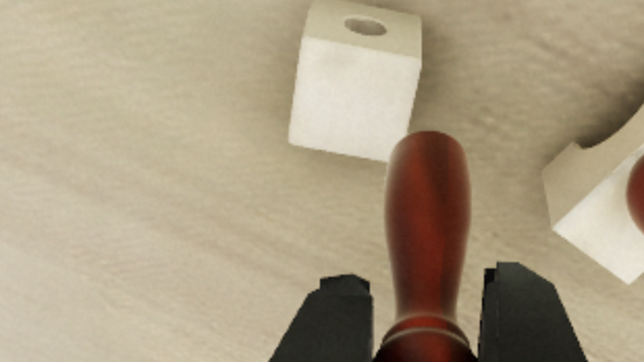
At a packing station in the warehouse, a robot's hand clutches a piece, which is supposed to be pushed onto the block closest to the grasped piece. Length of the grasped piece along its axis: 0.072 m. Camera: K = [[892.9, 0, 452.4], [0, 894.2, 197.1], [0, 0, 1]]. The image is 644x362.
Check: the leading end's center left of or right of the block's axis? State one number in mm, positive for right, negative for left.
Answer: +19.0
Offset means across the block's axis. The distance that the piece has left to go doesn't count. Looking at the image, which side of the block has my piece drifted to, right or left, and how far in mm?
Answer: Right, 19.0 mm
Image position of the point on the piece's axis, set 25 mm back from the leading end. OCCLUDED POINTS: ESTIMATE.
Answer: [427, 232]
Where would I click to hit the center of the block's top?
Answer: [352, 104]
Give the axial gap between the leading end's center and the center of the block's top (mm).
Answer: 19.8
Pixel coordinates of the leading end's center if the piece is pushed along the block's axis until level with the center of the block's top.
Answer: [429, 121]
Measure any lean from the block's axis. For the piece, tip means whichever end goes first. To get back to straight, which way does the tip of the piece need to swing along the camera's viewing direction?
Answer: Away from the camera
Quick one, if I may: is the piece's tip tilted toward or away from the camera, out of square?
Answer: Toward
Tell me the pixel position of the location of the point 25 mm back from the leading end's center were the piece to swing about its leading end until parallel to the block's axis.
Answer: [426, 223]
